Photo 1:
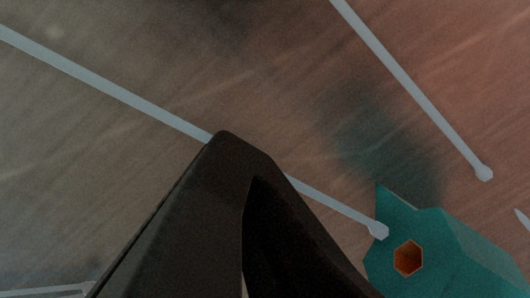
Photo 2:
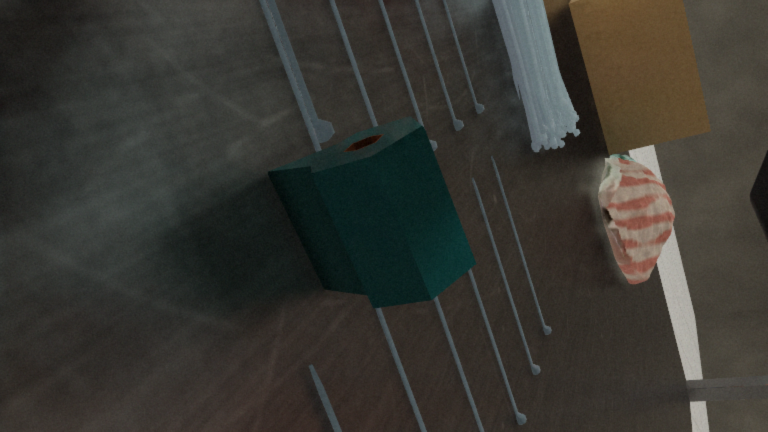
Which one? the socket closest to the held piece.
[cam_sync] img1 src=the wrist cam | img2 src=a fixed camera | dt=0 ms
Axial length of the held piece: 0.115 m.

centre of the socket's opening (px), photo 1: [407, 258]
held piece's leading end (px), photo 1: [385, 233]
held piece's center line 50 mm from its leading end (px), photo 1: [247, 163]
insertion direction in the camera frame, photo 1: [0.76, 0.45, 0.46]
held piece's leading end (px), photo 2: [327, 140]
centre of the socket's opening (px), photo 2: [363, 143]
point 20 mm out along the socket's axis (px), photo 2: [330, 64]
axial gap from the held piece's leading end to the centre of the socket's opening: 3.6 mm
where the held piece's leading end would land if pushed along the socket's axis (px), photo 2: [333, 153]
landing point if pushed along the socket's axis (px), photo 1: [393, 238]
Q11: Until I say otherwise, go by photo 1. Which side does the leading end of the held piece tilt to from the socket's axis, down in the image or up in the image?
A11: up
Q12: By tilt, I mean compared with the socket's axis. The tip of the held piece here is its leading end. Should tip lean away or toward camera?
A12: toward
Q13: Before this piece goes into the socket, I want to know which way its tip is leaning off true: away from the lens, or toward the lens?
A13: Away from the lens
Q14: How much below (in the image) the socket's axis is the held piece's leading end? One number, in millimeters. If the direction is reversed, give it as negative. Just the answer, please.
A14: -2.8
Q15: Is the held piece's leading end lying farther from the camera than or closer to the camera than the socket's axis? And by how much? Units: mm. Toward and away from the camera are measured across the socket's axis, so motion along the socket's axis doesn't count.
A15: farther, 7.7 mm
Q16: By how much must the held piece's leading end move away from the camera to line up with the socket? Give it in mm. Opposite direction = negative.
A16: -7.7
